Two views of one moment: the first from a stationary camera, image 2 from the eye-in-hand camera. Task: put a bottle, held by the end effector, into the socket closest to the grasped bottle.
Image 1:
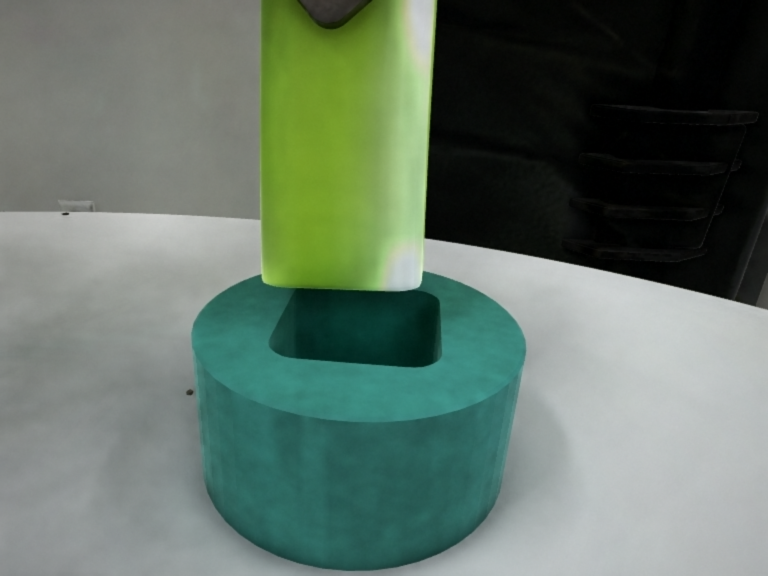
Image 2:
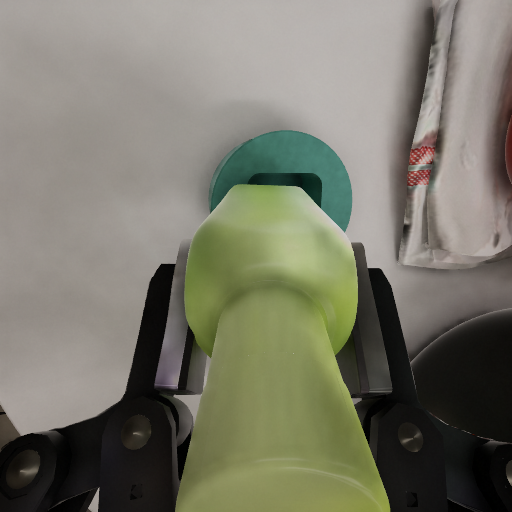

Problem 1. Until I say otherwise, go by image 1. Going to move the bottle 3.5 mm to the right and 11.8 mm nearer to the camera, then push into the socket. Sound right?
No. Tilt the bottle's back end 12° nearer to the camera, pivoting on its leading end. Then make that move, and slide it straight in.
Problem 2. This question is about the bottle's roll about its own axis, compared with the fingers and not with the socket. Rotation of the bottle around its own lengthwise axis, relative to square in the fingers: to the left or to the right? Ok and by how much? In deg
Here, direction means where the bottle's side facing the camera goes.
0°
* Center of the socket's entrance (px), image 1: [361, 319]
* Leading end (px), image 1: [349, 274]
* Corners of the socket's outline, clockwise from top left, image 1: [299, 280], [438, 291], [444, 371], [260, 355]
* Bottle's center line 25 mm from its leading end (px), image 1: [350, 173]
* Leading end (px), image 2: [266, 222]
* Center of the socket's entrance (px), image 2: [285, 210]
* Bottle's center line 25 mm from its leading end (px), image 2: [267, 238]
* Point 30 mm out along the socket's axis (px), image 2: [305, 222]
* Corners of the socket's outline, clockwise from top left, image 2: [246, 173], [323, 172], [318, 242], [248, 247]
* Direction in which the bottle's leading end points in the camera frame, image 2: [0.02, -0.37, 0.93]
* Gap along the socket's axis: 6.4 mm
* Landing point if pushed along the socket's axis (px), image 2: [263, 219]
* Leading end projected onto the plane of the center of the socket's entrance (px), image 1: [348, 298]
